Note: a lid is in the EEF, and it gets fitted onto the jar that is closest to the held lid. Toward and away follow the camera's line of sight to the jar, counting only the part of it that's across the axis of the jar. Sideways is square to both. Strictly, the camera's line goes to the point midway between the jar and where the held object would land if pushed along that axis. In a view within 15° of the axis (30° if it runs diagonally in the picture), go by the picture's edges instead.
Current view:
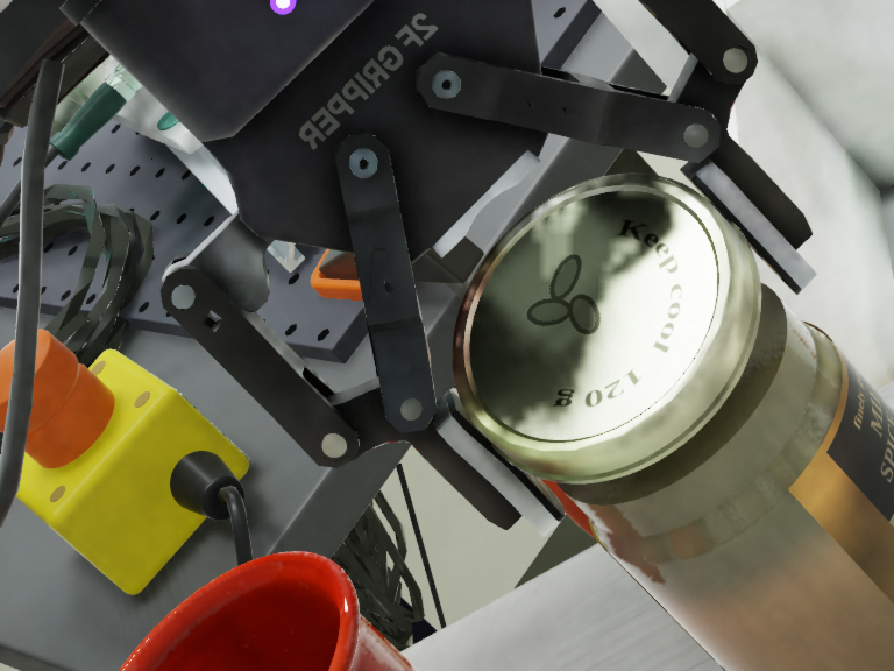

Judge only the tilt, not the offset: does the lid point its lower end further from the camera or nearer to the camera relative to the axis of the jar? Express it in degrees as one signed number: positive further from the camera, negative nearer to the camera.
19

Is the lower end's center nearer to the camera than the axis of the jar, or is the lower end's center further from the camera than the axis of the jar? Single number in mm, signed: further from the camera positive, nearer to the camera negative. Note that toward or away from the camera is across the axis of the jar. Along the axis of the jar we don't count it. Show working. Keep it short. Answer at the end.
Lower end at (612, 334), jar at (665, 388)
Gap along the axis ≈ 20.8 mm
Pushed straight on, it lands at (665, 391)
Its miss has a component of 1.3 px nearer to the camera
Scale that way ≈ 2.32 px/mm
Offset = 1.3 / 2.32 = 0.6 mm
So: -0.6
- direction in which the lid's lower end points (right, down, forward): [0.51, 0.45, 0.74]
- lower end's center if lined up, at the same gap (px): (613, 332)
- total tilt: 19°
